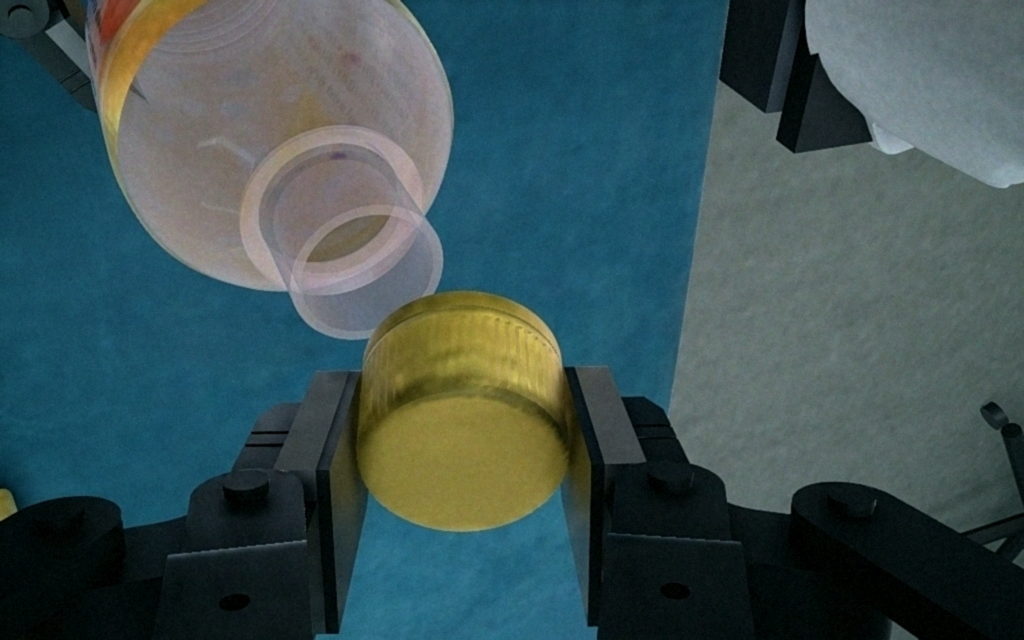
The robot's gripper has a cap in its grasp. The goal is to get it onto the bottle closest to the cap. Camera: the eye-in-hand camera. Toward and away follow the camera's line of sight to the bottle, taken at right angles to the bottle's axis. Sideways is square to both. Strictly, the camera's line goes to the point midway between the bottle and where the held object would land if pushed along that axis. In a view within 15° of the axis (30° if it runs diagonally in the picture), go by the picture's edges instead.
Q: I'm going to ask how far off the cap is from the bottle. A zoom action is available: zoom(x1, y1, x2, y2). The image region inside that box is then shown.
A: zoom(210, 130, 610, 530)
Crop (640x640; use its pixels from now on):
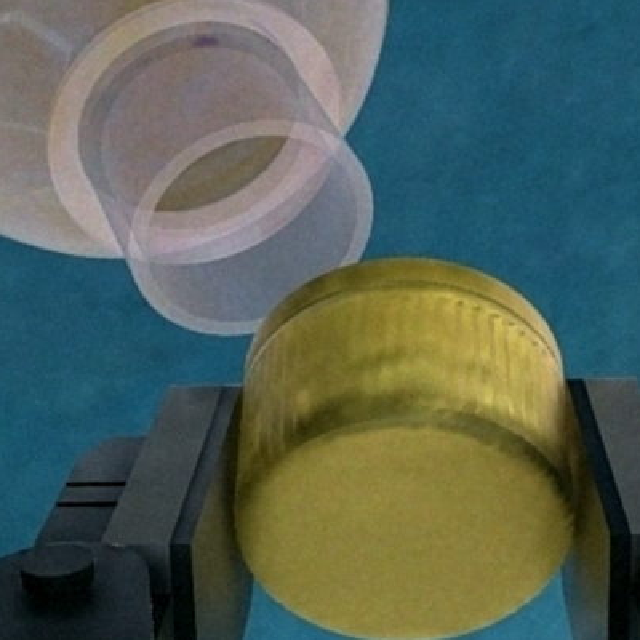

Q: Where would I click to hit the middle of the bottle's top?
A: [254, 232]

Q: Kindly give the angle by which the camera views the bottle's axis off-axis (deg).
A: 36.9°

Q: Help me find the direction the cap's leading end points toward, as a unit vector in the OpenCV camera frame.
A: [-0.04, -0.62, 0.78]

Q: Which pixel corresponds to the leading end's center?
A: [404, 384]

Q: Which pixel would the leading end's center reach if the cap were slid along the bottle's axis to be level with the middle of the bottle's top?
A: [342, 280]

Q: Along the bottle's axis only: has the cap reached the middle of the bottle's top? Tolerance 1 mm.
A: No

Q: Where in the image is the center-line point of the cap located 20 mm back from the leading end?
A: [405, 535]

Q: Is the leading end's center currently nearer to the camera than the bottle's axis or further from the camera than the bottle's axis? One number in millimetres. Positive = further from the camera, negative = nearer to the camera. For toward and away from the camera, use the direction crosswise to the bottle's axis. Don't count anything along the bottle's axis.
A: 11

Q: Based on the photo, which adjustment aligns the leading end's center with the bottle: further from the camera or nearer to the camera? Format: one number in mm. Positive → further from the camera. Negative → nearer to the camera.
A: -11

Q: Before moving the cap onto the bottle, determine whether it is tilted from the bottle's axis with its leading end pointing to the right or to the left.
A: Right

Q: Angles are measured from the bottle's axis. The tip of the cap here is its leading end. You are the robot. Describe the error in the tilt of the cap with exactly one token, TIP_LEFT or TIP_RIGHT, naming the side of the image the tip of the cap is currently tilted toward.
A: TIP_RIGHT
